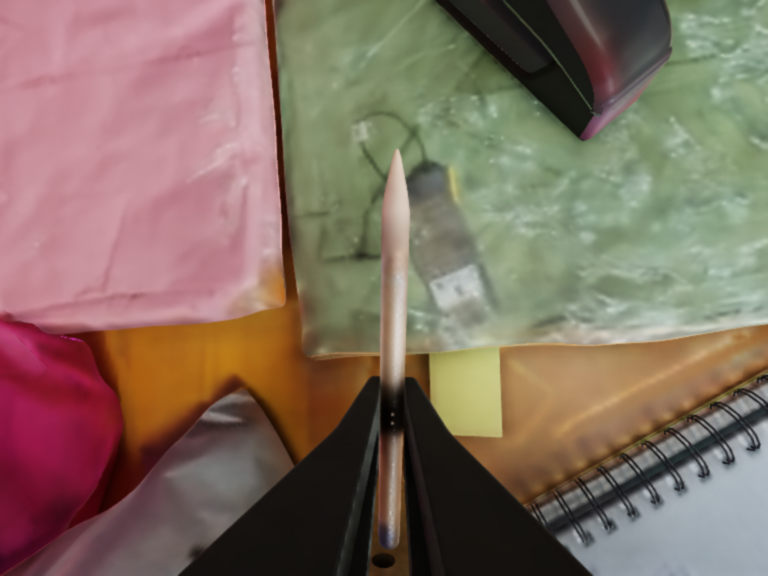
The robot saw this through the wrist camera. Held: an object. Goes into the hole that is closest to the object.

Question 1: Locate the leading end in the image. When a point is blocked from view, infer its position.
(388, 542)
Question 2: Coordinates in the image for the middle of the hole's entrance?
(383, 560)
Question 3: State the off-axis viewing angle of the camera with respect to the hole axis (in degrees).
60
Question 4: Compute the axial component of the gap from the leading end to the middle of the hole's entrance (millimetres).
3.7
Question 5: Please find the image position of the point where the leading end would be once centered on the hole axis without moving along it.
(383, 548)
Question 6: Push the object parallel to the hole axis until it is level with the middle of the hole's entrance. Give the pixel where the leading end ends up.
(388, 554)
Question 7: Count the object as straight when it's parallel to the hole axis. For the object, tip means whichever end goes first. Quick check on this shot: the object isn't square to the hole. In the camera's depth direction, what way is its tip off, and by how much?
Away from the camera, 23°
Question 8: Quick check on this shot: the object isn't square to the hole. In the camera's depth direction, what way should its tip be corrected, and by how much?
Toward the camera, 23°
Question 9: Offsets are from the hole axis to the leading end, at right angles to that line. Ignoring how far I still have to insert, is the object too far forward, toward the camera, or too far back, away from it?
It's too far back.
